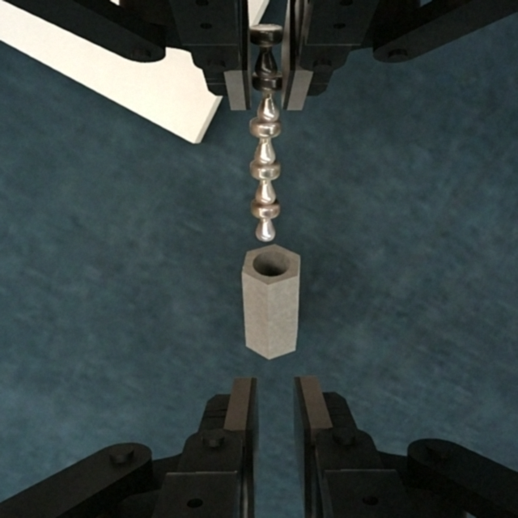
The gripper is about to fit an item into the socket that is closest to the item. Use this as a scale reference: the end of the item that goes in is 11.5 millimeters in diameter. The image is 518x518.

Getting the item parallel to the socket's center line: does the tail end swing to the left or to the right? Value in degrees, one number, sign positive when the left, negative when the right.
1
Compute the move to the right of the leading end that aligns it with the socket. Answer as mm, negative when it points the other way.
2
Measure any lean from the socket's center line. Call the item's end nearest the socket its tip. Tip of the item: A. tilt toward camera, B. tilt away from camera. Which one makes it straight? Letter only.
B
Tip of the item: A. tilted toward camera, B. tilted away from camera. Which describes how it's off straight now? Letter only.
A
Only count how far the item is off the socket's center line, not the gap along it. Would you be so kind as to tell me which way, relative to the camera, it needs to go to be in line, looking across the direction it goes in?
Toward the camera
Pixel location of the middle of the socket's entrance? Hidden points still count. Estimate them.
(271, 263)
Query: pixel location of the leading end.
(265, 238)
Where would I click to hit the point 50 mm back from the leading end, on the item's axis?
(265, 115)
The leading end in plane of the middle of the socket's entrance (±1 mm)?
No
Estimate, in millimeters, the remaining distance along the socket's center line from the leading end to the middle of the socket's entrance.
9 mm
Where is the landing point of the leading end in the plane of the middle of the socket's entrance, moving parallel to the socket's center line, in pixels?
(265, 255)
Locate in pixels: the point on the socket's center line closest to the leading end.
(271, 245)
